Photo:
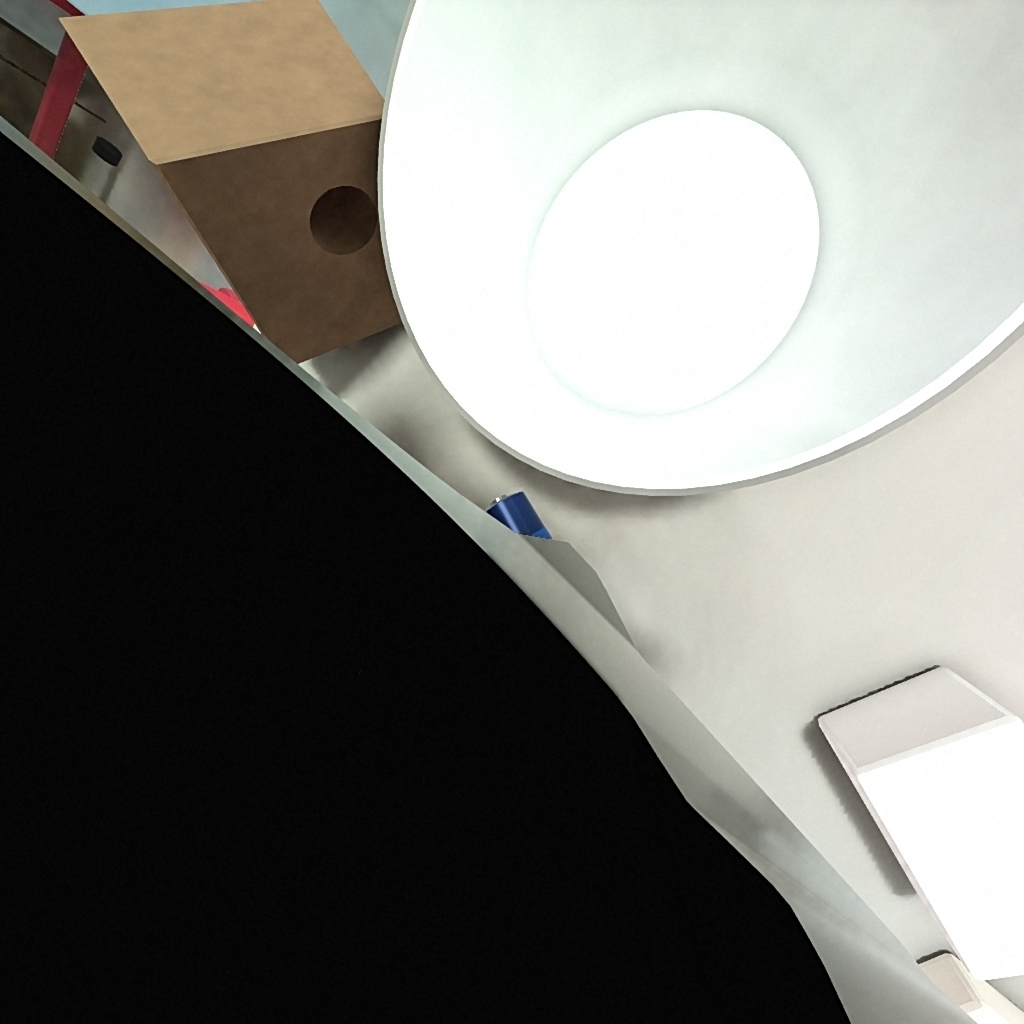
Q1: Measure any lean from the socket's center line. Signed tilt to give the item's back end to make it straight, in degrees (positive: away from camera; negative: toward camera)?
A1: +5.3°

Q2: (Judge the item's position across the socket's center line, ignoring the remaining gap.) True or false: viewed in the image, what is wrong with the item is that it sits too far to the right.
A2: False

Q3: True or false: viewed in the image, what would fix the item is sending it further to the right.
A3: True

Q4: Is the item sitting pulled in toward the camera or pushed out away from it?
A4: Pushed out away from the camera, 6 mm.

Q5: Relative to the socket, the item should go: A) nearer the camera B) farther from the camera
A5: A
